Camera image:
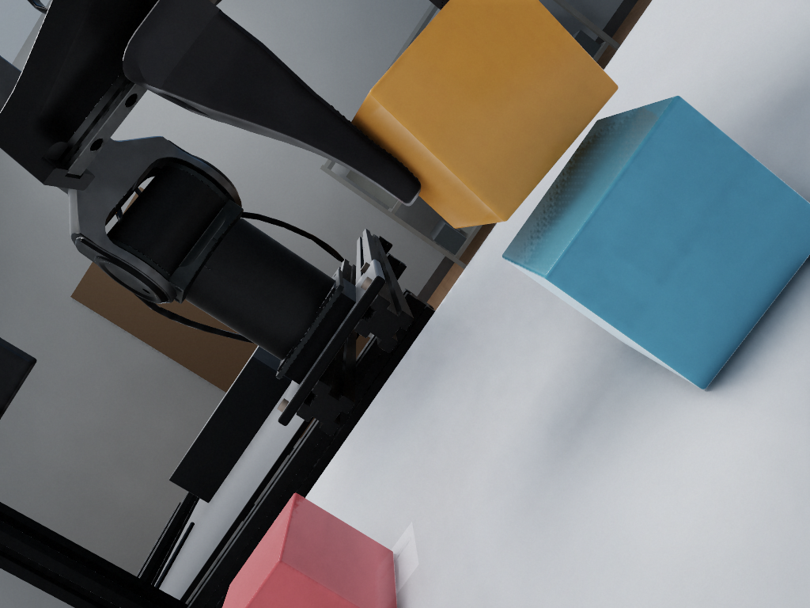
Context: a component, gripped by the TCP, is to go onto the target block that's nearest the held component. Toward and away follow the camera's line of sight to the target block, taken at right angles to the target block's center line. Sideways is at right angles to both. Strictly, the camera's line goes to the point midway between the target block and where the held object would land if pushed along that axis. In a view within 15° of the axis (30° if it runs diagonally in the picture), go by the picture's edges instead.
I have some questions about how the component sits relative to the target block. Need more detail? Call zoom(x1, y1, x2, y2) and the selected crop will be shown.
zoom(340, 0, 810, 470)
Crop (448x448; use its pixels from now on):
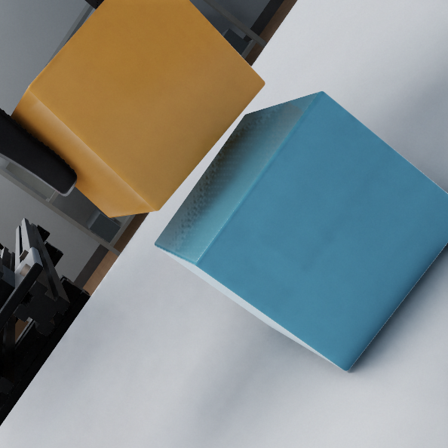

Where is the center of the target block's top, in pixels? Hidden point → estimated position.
(223, 178)

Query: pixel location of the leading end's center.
(180, 158)

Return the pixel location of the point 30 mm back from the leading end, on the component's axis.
(96, 76)

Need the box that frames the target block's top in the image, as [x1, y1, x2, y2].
[150, 87, 323, 265]

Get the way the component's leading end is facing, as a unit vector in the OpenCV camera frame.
[0.74, 0.65, 0.20]

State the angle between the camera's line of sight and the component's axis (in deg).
79°

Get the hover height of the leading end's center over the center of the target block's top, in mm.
5.9 mm

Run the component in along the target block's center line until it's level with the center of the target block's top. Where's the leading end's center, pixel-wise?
(198, 171)

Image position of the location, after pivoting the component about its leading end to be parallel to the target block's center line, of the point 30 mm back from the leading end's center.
(86, 89)

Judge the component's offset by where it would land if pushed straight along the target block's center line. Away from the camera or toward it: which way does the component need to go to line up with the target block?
toward

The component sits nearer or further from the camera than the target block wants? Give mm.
Further, 24.1 mm.

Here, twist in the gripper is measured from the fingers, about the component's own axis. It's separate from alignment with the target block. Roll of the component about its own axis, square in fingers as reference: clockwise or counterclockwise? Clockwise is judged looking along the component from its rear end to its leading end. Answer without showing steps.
counterclockwise

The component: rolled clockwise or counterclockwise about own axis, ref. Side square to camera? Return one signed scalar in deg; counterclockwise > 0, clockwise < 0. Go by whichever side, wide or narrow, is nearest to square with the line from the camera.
21

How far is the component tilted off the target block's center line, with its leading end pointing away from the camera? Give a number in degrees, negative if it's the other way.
1

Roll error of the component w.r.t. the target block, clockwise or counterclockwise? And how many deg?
counterclockwise, 9°

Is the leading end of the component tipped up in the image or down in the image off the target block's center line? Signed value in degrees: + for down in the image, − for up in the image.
8

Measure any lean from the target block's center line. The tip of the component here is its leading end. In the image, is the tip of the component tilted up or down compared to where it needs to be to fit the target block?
down
